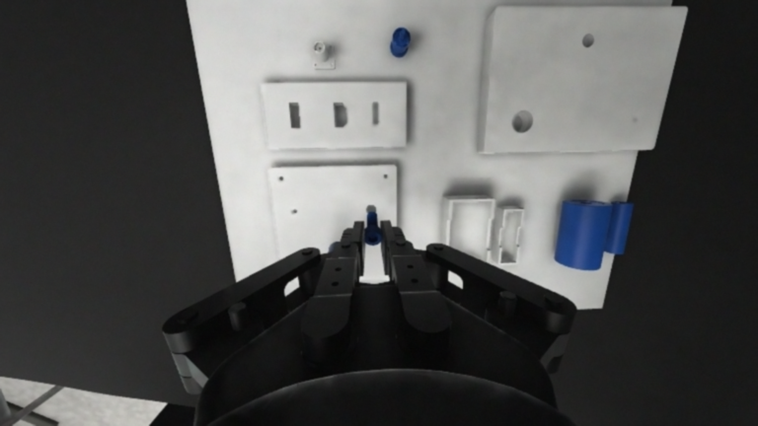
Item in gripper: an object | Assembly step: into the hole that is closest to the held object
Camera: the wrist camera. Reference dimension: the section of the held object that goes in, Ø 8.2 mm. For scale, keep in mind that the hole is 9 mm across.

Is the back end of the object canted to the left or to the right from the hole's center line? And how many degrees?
right, 1 degree

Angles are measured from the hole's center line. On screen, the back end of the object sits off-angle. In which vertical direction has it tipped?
Down
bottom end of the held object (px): (372, 215)
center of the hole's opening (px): (371, 209)
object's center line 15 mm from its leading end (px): (372, 227)
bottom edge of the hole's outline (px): (371, 214)
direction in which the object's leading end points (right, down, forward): [-0.05, -0.58, 0.81]
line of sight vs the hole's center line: 12 degrees

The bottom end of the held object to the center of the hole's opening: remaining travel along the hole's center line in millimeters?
Hard to tell from nearly end-on: probably 17 to 38 mm. A look from the side would settle it.
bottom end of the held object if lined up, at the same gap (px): (371, 215)
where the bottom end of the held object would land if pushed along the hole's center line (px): (371, 209)
